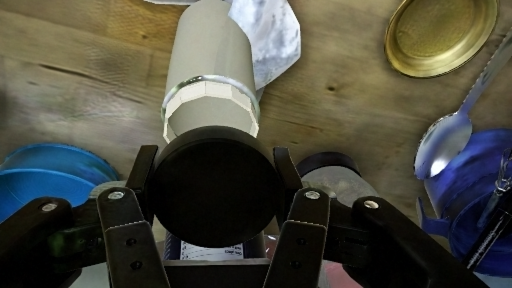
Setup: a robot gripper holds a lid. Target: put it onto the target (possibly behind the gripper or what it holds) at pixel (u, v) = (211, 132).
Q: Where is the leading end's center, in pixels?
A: x=216, y=180

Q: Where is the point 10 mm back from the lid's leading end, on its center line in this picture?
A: x=216, y=193

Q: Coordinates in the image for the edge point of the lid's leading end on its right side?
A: x=276, y=179

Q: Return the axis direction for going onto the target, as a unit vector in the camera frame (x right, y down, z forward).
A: [-0.08, -0.67, 0.74]

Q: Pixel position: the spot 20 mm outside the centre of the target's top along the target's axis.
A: x=211, y=162

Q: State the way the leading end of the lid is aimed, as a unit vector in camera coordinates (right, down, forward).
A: [-0.09, -0.43, 0.90]

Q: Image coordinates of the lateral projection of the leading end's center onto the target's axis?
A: x=211, y=180

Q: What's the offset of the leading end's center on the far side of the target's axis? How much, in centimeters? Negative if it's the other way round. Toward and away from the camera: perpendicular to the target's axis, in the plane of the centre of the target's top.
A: 0.03

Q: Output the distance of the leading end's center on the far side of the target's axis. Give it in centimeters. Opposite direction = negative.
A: 0.03

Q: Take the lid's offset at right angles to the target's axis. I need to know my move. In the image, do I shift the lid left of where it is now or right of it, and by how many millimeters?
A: Left of it, 2.0 mm

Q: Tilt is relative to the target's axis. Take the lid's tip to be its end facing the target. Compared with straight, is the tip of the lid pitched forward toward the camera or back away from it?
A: The tip is pitched back away from the camera.

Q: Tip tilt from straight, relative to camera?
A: 17.1° away from the camera.
